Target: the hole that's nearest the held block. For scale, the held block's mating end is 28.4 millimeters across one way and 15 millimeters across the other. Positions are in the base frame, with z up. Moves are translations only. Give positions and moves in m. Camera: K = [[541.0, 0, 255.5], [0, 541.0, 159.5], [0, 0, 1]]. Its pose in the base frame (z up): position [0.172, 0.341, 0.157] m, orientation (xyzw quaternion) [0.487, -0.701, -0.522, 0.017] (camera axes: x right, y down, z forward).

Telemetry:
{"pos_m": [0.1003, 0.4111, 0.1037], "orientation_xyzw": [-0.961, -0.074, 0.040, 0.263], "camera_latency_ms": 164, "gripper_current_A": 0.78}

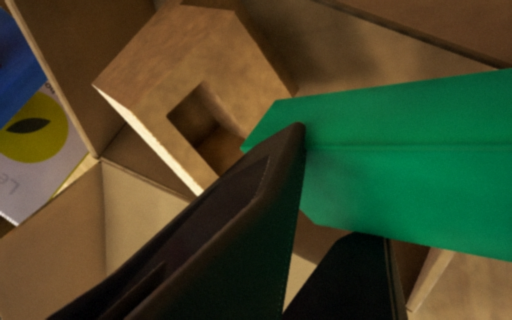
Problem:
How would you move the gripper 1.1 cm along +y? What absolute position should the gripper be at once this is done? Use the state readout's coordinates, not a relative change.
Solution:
[0.1003, 0.4221, 0.1037]

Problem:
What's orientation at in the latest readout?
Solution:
[-0.961, -0.074, 0.040, 0.263]

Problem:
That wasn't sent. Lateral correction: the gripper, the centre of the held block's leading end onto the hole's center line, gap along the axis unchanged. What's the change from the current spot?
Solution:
[-0.0081, 0.0001, 0.0002]
